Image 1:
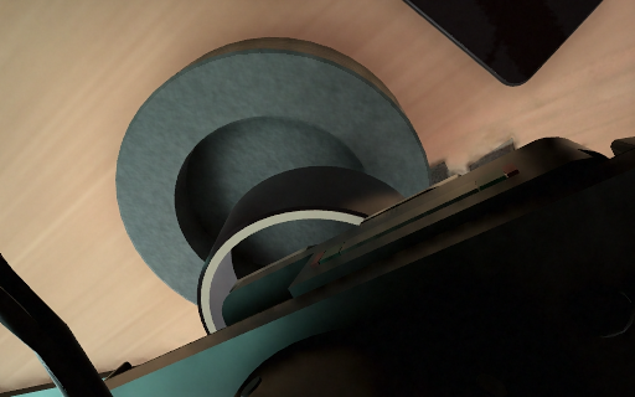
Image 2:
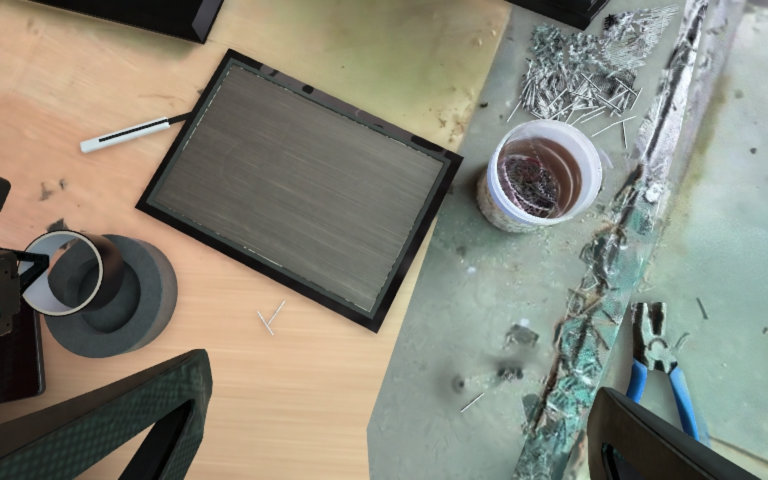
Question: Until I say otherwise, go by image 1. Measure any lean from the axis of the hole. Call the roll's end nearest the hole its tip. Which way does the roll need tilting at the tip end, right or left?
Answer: Left

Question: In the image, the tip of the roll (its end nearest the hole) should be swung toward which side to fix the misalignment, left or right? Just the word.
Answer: left

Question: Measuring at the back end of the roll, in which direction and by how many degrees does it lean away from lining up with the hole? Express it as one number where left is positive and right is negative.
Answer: +4°

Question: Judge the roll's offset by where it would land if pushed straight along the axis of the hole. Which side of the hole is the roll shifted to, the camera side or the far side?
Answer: The far side, 10 mm.

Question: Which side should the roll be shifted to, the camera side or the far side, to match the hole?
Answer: The camera side, 10 mm.

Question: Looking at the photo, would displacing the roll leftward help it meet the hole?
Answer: Yes
